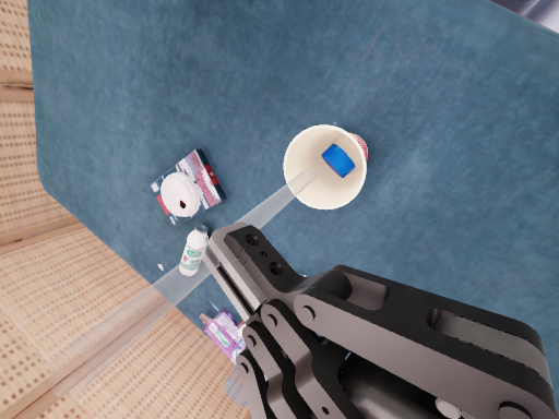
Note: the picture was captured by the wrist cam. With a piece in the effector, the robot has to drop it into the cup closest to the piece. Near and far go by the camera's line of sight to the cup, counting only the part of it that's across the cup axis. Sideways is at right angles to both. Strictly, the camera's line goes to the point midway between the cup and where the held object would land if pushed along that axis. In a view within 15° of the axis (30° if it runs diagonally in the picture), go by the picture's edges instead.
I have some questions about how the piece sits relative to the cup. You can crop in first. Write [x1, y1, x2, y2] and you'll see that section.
[240, 100, 390, 250]
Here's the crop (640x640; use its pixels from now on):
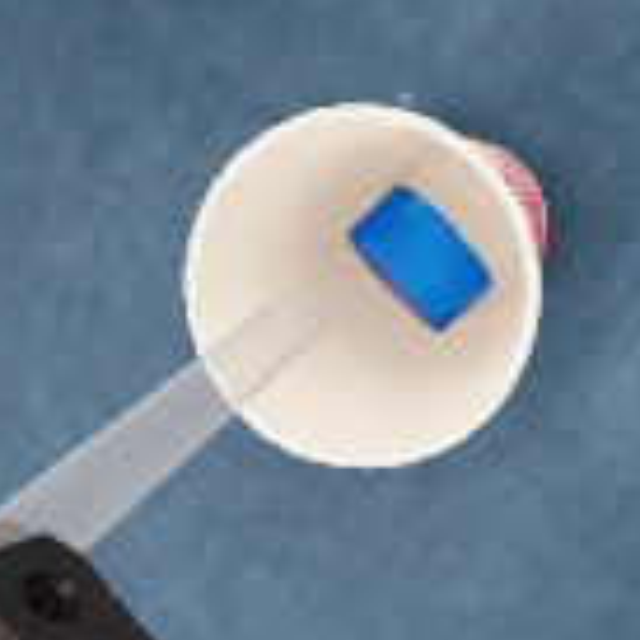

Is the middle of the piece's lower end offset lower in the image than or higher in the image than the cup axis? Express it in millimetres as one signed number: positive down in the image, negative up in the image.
-1.6

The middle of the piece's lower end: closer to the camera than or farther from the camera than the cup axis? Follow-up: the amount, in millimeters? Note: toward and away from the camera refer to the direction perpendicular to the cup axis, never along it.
farther, 0.5 mm

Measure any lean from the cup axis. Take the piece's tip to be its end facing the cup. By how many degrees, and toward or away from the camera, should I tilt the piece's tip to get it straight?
4.1 degrees, away from the camera.

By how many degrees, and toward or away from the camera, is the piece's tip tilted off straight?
4.1 degrees, toward the camera.
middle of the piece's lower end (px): [298, 318]
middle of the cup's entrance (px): [348, 296]
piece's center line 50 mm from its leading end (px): [187, 409]
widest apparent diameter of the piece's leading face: 57 px
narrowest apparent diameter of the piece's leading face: 51 px
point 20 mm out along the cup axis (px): [320, 314]
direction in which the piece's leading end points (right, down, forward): [0.45, -0.40, 0.80]
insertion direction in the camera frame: [0.43, -0.31, 0.85]
